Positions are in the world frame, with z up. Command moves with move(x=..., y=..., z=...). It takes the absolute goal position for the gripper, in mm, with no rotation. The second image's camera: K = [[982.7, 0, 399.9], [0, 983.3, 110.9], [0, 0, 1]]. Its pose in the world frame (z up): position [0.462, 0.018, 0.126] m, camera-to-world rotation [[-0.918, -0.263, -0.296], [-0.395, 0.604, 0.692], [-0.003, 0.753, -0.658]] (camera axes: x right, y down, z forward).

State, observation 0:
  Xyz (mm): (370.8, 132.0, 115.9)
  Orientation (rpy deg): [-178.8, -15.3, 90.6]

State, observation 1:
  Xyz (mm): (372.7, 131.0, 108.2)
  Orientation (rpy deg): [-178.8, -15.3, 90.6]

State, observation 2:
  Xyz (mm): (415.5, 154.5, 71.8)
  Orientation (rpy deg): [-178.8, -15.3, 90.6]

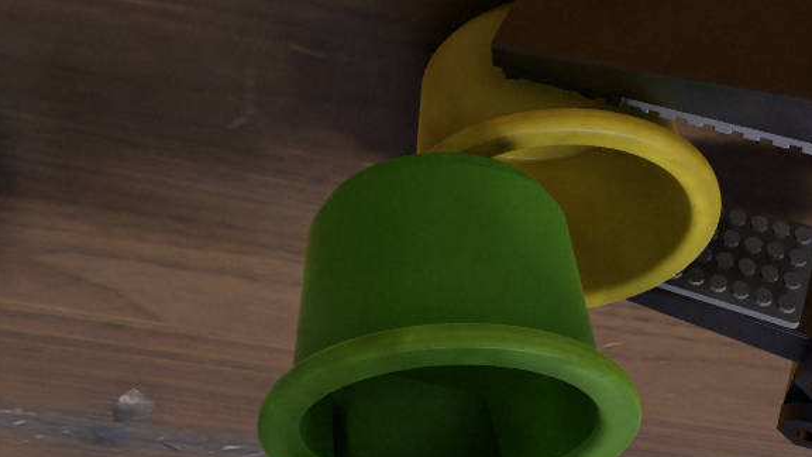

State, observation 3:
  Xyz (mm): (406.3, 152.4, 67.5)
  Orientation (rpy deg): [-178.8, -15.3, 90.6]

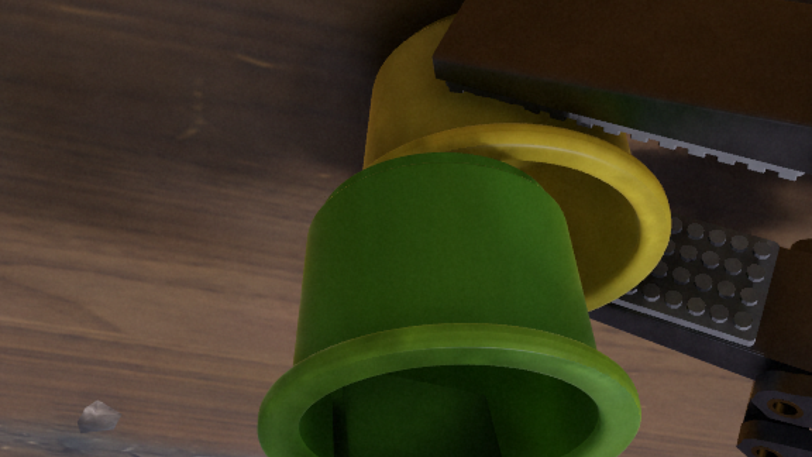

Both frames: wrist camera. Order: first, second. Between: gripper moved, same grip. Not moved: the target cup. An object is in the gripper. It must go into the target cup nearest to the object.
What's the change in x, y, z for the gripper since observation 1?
(33.6, 21.4, -40.7)
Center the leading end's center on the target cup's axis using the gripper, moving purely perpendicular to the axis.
move(x=392.7, y=156.6, z=67.5)
